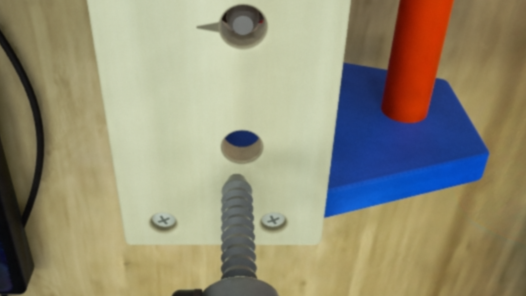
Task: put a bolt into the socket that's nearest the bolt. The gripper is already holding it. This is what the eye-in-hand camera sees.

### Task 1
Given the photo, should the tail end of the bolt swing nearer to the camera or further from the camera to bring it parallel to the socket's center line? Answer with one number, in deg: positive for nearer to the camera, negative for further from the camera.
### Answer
4
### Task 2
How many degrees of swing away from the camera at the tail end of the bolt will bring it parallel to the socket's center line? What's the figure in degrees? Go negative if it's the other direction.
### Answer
-4
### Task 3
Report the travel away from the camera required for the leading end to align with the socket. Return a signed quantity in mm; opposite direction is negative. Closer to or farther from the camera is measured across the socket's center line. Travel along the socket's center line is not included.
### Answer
-4.6
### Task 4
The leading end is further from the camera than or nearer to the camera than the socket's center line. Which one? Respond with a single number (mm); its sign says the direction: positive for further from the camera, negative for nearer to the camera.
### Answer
4.6
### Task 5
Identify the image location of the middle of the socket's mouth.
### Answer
(242, 147)
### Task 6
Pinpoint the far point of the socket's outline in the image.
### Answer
(242, 163)
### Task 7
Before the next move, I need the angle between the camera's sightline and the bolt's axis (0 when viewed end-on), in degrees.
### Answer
44 degrees
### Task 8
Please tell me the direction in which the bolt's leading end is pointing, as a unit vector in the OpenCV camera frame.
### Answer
[-0.02, -0.64, 0.77]
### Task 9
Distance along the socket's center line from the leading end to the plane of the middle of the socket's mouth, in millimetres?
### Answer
10.2 mm
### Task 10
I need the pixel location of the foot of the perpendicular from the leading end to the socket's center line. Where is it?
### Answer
(242, 168)
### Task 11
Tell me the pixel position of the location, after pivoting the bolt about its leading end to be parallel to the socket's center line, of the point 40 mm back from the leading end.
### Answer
(236, 288)
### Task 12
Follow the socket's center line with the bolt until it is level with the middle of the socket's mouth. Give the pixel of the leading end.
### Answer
(236, 159)
